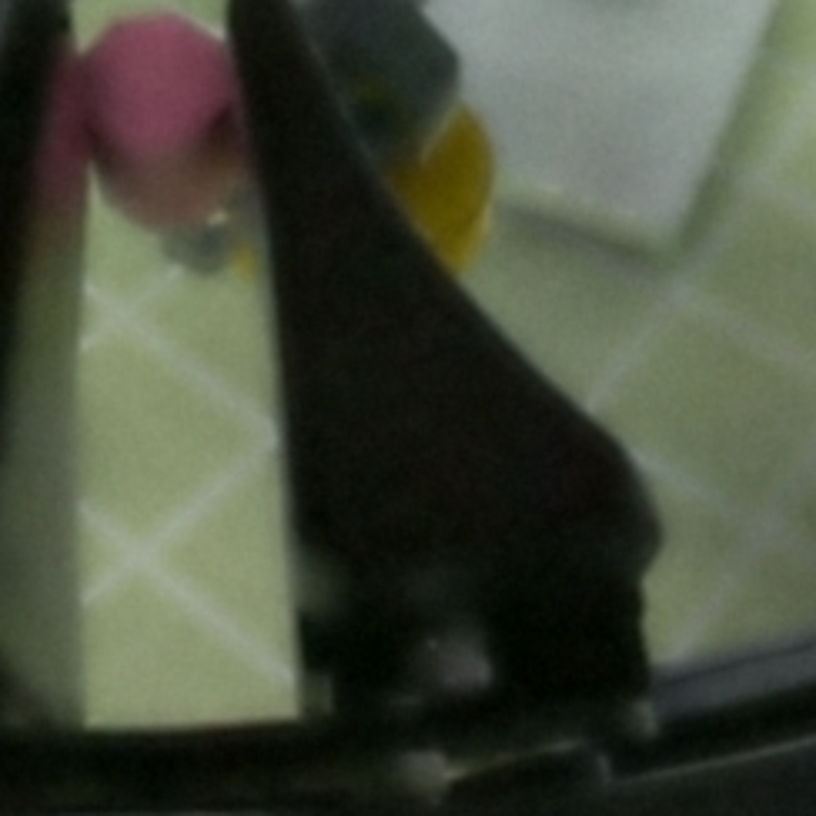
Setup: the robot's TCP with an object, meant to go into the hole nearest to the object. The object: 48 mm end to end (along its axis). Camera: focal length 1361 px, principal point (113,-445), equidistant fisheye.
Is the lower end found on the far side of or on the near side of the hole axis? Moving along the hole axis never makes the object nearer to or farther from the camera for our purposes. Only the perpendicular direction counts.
near side

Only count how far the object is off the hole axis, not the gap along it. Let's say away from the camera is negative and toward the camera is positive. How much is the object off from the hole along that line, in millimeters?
+9 mm

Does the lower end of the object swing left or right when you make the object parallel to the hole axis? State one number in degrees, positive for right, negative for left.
0.1

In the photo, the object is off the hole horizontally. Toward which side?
The left side

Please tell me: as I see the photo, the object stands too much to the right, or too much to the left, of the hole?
Too much to the left

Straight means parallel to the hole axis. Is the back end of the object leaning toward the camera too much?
Yes

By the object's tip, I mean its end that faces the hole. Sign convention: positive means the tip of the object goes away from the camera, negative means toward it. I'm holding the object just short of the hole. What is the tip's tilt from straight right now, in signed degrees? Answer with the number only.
14.7
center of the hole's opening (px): (214,202)
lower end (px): (181,250)
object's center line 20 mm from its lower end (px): (171,190)
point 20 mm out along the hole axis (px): (201,106)
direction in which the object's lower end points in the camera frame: [0.10, 0.77, 0.63]
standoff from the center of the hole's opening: 3 mm
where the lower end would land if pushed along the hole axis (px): (183,262)
